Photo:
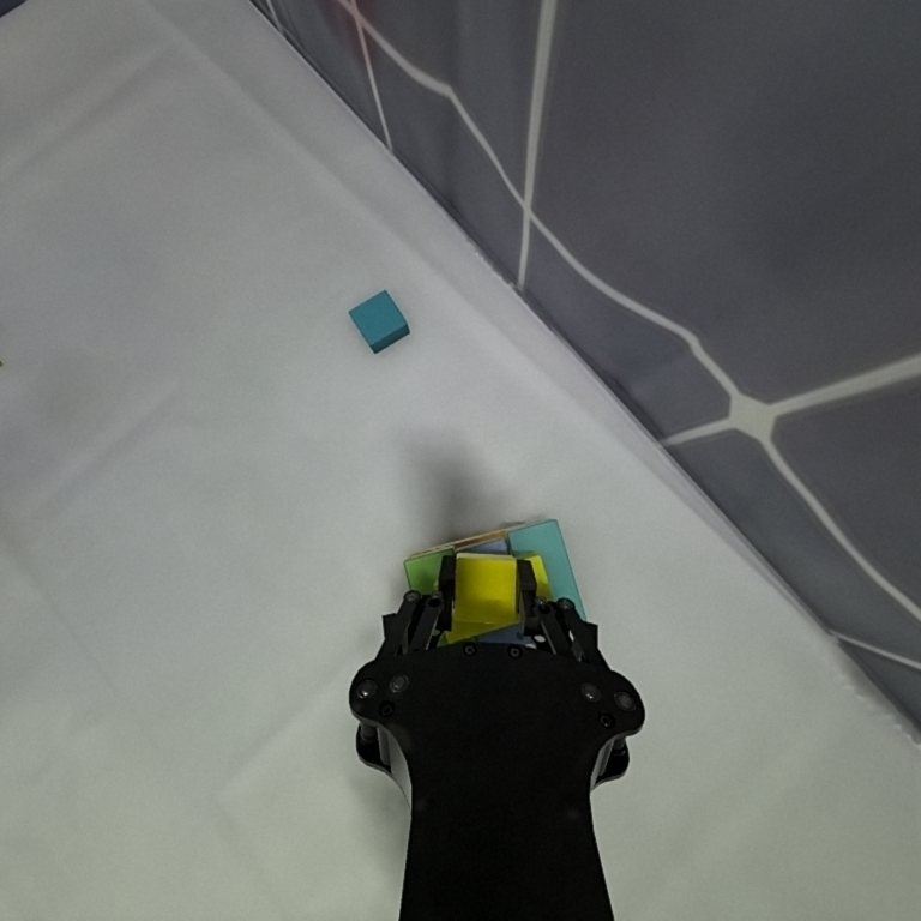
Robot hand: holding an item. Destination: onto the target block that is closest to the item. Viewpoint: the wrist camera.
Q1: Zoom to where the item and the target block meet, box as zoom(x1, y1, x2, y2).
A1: zoom(360, 450, 600, 690)
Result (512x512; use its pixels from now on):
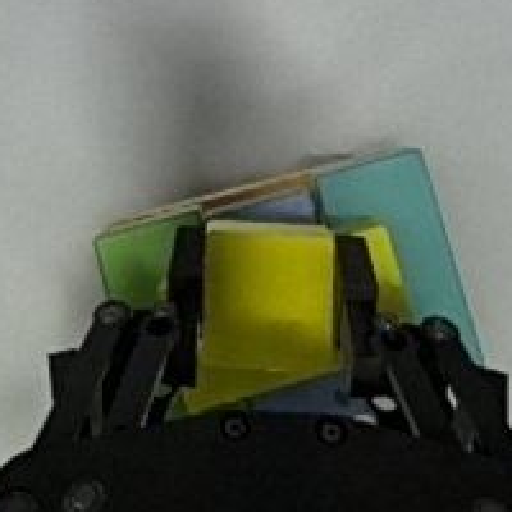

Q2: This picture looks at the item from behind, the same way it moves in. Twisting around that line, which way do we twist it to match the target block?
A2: Counterclockwise.

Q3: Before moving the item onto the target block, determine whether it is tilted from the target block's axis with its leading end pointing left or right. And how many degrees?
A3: 0.0°

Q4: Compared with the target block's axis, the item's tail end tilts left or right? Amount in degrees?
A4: 0.0°

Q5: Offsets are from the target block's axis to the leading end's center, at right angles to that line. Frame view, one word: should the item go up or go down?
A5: down

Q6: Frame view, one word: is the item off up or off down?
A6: up

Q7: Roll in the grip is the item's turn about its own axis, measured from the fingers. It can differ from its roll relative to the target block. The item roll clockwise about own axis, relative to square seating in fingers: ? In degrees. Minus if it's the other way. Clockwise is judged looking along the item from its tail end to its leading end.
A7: 0.8

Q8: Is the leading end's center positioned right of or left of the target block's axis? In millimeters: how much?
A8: Left, 5.7 mm

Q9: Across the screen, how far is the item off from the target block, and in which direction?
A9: 5.7 mm to the left

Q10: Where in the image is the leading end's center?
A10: (265, 285)

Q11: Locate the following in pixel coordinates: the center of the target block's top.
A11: (287, 318)

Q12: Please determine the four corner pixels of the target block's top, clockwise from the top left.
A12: (155, 289), (385, 223), (422, 346), (188, 415)

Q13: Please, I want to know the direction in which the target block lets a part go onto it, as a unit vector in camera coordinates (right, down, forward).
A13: [0.02, 0.13, 0.99]

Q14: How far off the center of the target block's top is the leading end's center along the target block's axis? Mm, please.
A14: Unclear from nearly end-on: roughly 0 to 21 mm. A look from the side would settle it.

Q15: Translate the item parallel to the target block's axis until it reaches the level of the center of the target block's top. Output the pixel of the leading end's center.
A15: (264, 283)

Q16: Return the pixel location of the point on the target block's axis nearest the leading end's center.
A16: (288, 320)
